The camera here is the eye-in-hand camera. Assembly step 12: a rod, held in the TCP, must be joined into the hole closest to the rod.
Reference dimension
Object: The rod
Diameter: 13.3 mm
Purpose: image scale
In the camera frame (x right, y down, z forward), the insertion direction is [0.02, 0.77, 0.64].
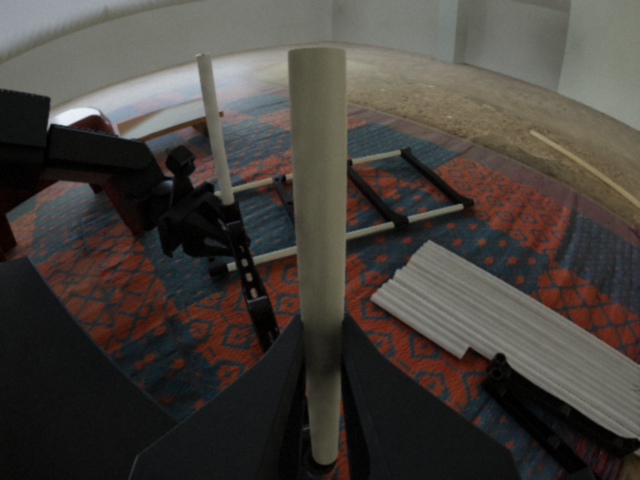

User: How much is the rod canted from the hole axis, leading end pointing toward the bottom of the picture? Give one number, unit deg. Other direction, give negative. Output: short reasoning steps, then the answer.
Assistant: Leading end at [324, 454]
50 mm back along its center line: [324, 406]
If it were straight, that would be at [323, 429]
The difference has a component of 24.2 px toward the top of the picture
At about 2.2 px/mm, that's 24.2 / 2.2 = 11.0 mm
Its top leans asin(11.0 / 50) = 13° that way, so its leading end points toward the bottom of the picture
So: 13
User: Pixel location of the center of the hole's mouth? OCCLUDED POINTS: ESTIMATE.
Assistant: [319, 459]
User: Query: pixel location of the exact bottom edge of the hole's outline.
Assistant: [319, 470]
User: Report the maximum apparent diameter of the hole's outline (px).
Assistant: 24 px
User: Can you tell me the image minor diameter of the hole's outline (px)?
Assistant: 21 px
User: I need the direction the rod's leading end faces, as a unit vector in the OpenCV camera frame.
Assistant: [0.02, 0.89, 0.45]
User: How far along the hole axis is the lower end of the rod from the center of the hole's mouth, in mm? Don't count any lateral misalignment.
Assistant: Unclear from nearly end-on: roughly 0 to 17 mm. A look from the side would settle it.
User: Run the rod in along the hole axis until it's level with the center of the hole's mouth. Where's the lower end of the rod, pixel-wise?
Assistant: [325, 458]
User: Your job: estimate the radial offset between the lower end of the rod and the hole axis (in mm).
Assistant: 3.2 mm
